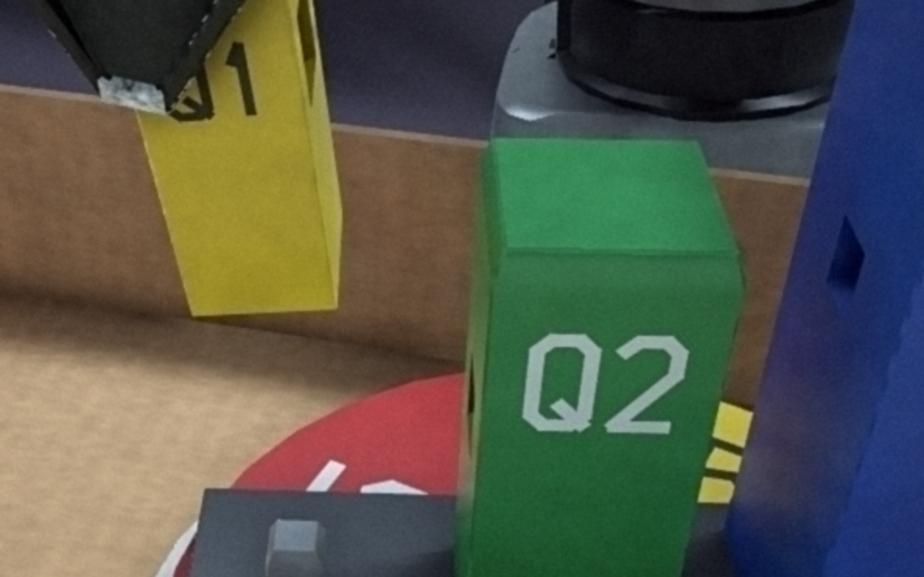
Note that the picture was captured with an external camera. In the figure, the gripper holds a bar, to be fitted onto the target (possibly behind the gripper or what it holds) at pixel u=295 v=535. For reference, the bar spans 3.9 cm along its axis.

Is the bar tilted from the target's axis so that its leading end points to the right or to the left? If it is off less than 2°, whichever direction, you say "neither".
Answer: right

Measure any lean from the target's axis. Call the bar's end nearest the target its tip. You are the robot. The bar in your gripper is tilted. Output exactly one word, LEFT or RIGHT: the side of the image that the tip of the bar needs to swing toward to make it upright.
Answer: LEFT

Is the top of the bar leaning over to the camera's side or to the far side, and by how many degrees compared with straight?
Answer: To the camera's side, 9 degrees.

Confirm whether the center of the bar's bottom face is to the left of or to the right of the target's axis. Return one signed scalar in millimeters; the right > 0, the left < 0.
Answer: -1

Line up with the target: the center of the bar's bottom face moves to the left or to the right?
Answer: right

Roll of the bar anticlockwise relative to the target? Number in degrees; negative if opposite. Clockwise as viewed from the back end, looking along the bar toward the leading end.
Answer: 0

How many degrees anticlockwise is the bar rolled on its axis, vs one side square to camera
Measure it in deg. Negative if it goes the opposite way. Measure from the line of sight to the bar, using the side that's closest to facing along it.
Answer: -12

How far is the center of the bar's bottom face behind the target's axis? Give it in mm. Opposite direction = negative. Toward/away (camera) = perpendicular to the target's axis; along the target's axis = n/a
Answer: 2

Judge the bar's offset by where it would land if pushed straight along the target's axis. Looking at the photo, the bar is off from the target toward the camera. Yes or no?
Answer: No
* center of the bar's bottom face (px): (269, 264)
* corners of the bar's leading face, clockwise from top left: (207, 220), (342, 213), (337, 311), (192, 318)
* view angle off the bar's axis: 47°
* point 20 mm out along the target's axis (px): (290, 401)
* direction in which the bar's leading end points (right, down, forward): [0.10, 0.68, 0.73]
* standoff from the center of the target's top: 36 mm
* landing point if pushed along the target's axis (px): (282, 520)
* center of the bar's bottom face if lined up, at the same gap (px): (285, 277)
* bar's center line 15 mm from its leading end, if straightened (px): (263, 128)
